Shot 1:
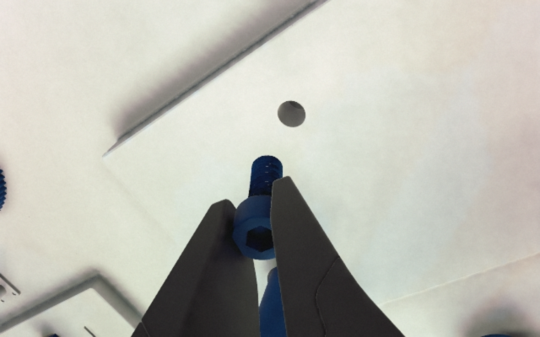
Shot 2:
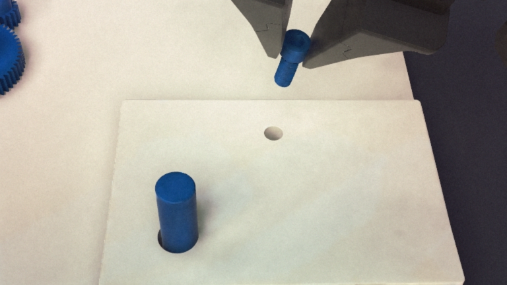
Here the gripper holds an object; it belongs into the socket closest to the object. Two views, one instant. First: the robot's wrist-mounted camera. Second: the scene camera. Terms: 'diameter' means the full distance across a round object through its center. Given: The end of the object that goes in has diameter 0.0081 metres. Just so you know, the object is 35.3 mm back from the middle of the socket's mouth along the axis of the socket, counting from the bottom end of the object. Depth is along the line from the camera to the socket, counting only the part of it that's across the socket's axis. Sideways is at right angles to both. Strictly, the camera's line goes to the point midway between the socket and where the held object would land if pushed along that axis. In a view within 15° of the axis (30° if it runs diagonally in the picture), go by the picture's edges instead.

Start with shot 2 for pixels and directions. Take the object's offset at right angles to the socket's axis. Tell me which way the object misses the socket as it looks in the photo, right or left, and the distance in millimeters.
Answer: Right, 1.8 millimeters
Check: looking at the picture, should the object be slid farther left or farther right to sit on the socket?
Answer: Farther left
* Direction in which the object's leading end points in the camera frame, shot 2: [-0.18, 0.52, 0.83]
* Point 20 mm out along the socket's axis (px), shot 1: (276, 143)
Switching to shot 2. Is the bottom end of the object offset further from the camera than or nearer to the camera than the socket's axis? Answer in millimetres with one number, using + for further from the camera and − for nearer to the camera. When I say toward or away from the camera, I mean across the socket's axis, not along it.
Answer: 0.6
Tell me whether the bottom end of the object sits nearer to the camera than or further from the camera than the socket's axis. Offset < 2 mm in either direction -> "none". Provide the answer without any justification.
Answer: none
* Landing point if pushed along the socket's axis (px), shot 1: (295, 110)
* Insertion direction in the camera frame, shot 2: [-0.04, 0.65, 0.76]
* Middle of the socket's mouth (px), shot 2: (273, 133)
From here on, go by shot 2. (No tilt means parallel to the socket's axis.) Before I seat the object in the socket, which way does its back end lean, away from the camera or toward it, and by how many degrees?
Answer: Toward the camera, by 8 degrees.
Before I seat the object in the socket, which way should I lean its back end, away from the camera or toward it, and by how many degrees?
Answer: Away from the camera, by 8 degrees.
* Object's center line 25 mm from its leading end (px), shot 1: (261, 229)
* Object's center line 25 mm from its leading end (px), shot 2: (295, 44)
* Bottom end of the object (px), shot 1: (267, 167)
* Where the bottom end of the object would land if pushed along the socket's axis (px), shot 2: (277, 132)
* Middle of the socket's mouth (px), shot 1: (291, 114)
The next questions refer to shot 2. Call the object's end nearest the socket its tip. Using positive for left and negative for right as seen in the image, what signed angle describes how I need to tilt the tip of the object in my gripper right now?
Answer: -9°
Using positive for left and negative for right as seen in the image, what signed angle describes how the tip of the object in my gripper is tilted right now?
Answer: 9°
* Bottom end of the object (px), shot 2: (282, 80)
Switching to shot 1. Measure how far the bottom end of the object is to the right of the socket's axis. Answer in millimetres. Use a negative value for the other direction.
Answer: 0.6
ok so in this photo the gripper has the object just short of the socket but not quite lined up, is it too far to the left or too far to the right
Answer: too far to the right
